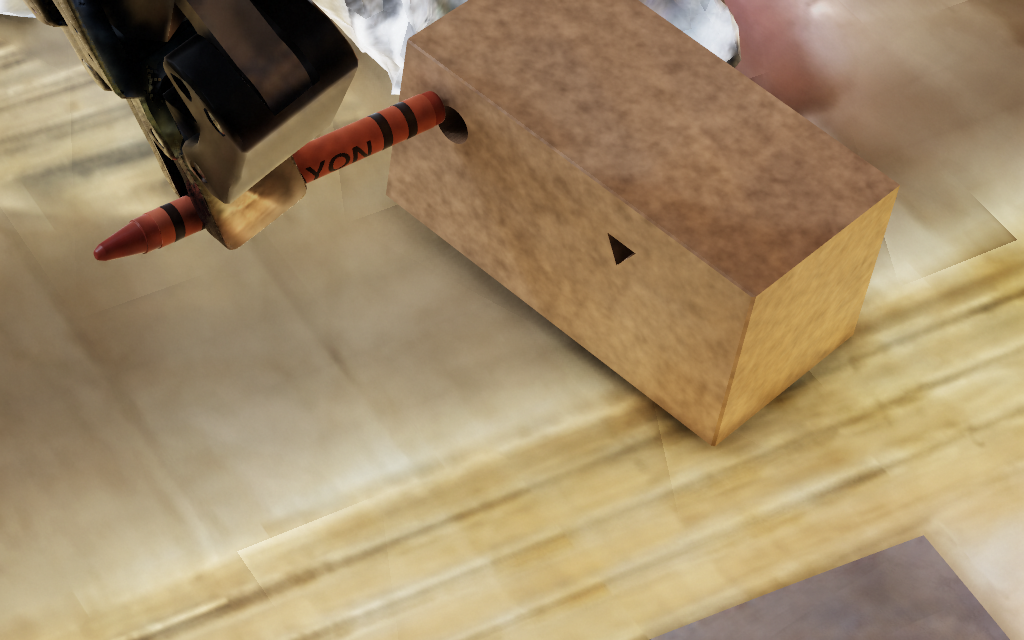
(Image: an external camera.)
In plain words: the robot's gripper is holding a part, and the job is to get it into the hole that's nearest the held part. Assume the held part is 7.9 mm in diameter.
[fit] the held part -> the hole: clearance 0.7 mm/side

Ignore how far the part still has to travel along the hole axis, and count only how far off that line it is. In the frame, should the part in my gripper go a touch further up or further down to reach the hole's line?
down
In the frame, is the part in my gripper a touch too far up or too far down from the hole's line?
up
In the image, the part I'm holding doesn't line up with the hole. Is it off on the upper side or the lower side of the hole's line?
upper
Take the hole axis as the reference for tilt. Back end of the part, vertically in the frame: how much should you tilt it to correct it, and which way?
9°, down
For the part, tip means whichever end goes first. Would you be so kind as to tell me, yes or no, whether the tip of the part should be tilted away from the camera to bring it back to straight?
Yes
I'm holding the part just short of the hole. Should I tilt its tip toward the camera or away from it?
Away from the camera.
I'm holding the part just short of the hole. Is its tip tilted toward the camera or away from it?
Toward the camera.
